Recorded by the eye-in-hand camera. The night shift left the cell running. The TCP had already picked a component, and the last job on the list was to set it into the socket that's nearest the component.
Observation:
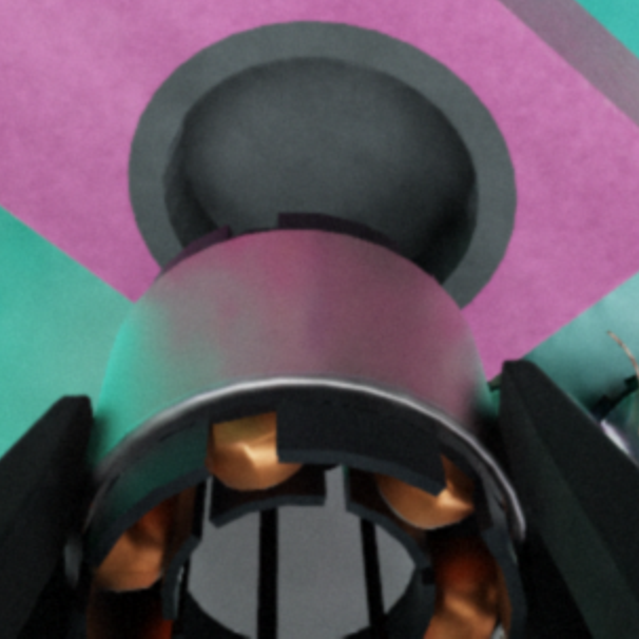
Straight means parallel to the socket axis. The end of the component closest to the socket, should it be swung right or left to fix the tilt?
It should be swung right.

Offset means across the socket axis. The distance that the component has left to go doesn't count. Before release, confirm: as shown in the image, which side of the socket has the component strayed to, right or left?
Right

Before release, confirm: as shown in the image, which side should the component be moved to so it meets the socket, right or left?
Left

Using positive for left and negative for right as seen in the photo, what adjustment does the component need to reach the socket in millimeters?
+0.8 mm

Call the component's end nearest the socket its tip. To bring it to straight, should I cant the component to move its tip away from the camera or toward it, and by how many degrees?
Tip toward the camera, 7°

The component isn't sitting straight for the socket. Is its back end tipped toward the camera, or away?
Toward

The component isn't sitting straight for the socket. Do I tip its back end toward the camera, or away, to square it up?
Away
